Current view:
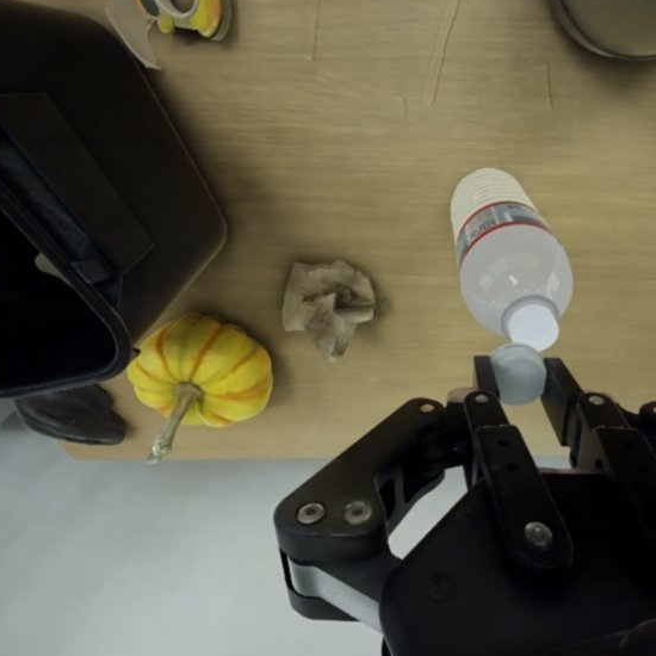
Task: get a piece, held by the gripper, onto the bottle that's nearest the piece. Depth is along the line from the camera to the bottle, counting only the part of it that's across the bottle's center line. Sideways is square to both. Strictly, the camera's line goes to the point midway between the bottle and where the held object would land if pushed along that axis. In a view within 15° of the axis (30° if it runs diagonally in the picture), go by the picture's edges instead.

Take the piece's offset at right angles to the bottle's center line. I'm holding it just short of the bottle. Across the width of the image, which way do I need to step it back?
To the right.
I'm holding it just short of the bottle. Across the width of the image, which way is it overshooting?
To the left.
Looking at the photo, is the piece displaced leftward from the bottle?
Yes
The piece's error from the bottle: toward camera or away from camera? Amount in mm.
Away from camera, 9 mm.
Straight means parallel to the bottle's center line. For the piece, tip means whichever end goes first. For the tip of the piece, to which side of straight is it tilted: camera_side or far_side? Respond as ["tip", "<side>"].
["tip", "far_side"]
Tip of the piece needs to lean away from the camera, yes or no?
No
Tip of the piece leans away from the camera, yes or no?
Yes
